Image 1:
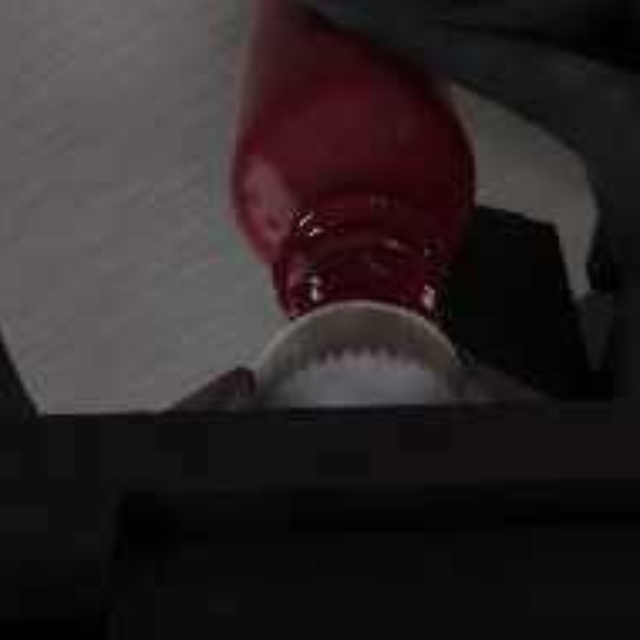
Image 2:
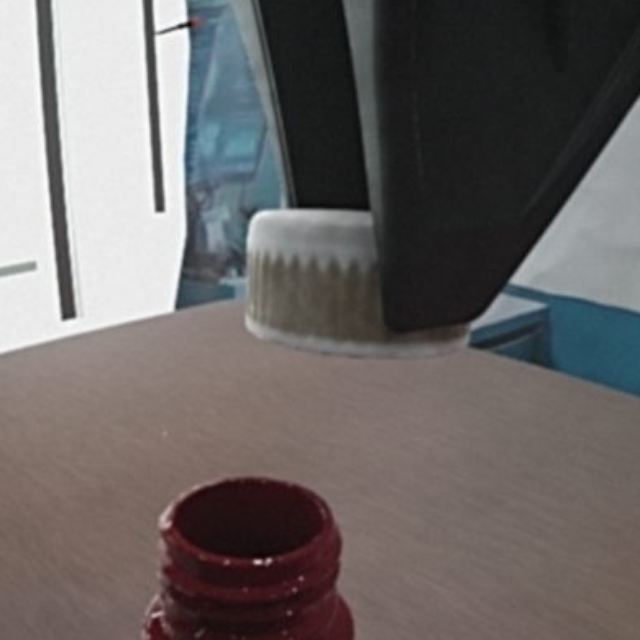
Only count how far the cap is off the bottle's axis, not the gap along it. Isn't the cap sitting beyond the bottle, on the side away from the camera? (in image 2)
Yes
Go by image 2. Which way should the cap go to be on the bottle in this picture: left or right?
left
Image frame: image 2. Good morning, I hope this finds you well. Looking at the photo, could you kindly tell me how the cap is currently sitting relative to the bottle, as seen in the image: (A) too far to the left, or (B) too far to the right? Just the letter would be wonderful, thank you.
B
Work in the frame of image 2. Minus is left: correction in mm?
-14.4 mm
